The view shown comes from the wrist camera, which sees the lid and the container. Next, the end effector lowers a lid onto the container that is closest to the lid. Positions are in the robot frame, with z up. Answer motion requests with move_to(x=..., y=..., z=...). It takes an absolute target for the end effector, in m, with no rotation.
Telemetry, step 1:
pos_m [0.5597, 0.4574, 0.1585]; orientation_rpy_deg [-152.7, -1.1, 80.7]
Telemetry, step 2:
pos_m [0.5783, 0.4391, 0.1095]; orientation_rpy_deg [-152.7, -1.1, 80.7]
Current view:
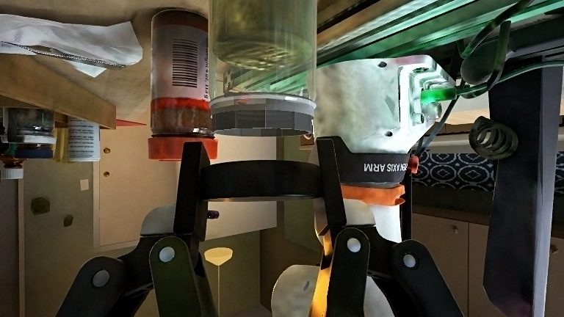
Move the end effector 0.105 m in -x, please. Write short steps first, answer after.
Now at [0.5783, 0.4391, 0.1095]
Move by [-0.1050, 0.0000, 0.0000]
x: 0.5783 - 0.1050 = 0.4733
y: 0.4391 + 0.0000 = 0.4391
z: 0.1095 + 0.0000 = 0.1095
Answer: move_to(x=0.4733, y=0.4391, z=0.1095)
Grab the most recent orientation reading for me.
[-152.7, -1.1, 80.7]
